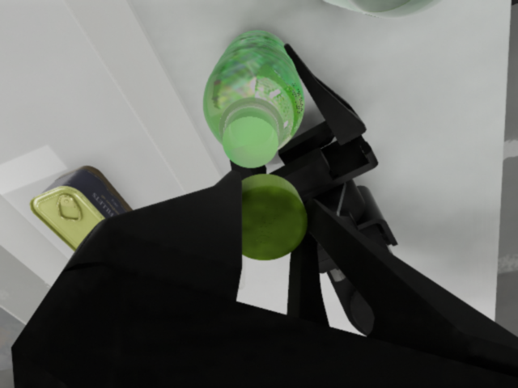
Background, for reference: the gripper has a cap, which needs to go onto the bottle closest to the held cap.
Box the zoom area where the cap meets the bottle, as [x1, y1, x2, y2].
[180, 80, 410, 310]
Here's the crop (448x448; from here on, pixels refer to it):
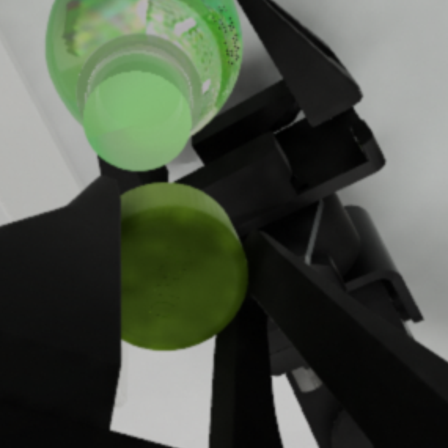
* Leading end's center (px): [162, 253]
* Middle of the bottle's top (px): [137, 123]
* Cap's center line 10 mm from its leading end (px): [167, 276]
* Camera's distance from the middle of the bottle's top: 14.0 cm
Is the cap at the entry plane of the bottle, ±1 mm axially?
No
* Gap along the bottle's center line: 32.9 mm
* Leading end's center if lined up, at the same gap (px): [128, 198]
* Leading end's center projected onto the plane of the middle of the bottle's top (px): [164, 172]
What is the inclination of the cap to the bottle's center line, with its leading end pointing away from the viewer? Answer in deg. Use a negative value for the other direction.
13
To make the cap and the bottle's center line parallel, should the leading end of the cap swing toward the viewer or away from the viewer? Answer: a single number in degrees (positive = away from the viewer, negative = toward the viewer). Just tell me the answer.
-13
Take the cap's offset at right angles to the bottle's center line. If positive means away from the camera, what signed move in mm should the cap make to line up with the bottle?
-12.6 mm
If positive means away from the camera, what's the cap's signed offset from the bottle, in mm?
+12.6 mm
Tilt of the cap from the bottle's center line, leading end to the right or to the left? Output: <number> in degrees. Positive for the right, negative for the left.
-5
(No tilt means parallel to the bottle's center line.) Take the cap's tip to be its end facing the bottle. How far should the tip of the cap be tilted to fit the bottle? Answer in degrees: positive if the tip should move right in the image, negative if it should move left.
+5°
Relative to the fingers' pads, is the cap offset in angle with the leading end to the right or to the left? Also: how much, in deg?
Left, 1 degree
